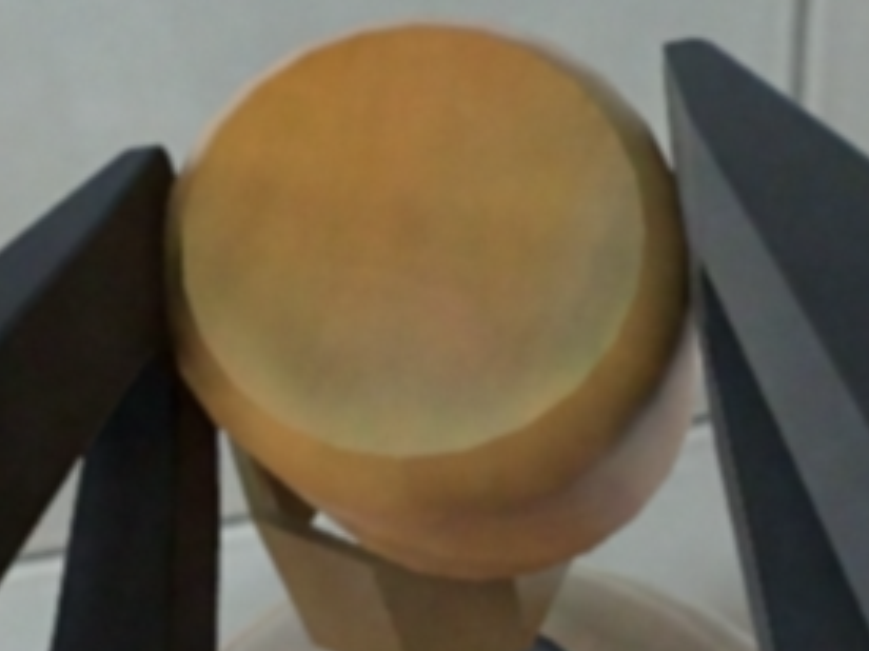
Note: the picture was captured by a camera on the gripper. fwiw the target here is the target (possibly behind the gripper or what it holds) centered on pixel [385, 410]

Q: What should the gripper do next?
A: Tilt the held cap's back end 3° right and 16° farther from the camera, pivoting on its leading end. Move the held cap 8.1 mm left and 3.3 mm farther from the camera. Then push it straight on.
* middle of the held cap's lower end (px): (479, 367)
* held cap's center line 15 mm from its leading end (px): (458, 302)
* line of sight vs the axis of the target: 34°
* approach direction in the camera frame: [0.09, 0.65, 0.75]
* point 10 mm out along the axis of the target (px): (365, 341)
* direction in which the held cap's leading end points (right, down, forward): [0.08, 0.41, 0.91]
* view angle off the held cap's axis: 18°
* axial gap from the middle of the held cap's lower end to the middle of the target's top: 7.6 mm
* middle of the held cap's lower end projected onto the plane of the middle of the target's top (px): (489, 419)
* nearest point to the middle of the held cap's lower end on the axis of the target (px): (370, 359)
